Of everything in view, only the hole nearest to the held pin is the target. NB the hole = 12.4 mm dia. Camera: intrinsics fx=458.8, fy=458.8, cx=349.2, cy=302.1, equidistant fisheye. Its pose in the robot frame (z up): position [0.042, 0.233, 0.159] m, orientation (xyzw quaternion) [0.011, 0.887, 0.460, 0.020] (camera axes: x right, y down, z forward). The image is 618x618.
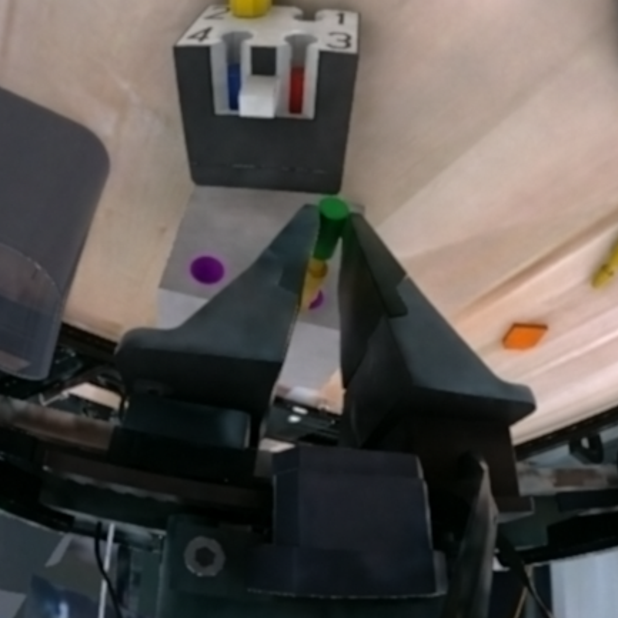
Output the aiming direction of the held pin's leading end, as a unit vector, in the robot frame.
[0.29, 0.96, 0.02]
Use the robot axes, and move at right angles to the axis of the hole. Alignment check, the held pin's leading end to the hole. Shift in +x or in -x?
-x
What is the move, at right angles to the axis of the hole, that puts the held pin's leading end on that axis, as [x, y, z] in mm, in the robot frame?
[-1.6, 0.7, -9.1]
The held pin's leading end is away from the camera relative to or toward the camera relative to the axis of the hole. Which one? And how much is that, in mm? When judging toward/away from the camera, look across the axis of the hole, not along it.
Toward, 9.2 mm
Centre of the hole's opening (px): (306,294)
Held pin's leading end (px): (301,311)
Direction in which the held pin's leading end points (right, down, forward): [-0.25, 0.56, 0.79]
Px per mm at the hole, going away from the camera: 2.0
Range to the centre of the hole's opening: 18.4 cm
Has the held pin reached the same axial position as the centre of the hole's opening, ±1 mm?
Yes
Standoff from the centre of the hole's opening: 0.8 mm
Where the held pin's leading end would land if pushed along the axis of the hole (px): (300,312)
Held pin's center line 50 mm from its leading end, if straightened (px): (347,226)
